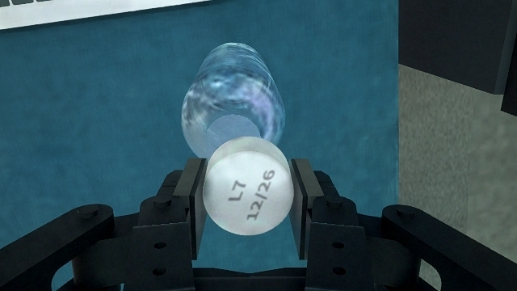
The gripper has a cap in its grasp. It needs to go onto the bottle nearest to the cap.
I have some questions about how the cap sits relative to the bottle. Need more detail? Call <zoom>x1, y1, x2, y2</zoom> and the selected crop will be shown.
<zoom>160, 80, 320, 240</zoom>
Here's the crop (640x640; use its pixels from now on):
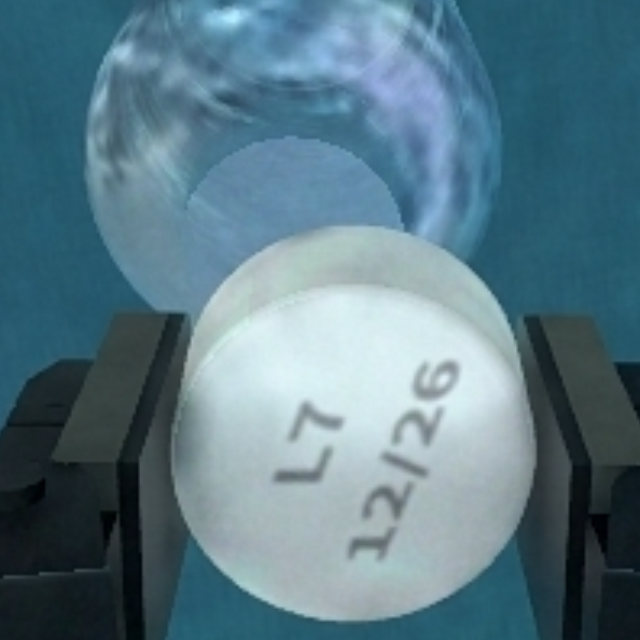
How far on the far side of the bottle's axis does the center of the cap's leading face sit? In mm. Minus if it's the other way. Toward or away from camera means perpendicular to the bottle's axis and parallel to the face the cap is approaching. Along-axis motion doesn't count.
+2.7
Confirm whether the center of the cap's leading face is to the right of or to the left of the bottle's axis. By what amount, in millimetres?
5.6 mm right
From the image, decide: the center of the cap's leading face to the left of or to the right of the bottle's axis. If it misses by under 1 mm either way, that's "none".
Right
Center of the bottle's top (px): [292, 246]
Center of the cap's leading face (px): [353, 385]
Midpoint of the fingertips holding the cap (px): [353, 432]
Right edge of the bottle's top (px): [405, 240]
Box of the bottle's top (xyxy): [181, 139, 403, 349]
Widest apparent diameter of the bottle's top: 226 px
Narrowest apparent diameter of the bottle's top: 210 px
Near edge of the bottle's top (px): [286, 136]
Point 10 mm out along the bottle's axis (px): [293, 274]
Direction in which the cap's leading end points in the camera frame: [-0.04, -0.30, 0.95]
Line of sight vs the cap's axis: 22 degrees
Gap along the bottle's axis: 35.5 mm
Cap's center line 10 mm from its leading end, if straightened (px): [357, 428]
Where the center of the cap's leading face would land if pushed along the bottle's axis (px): [341, 266]
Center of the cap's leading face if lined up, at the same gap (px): [293, 362]
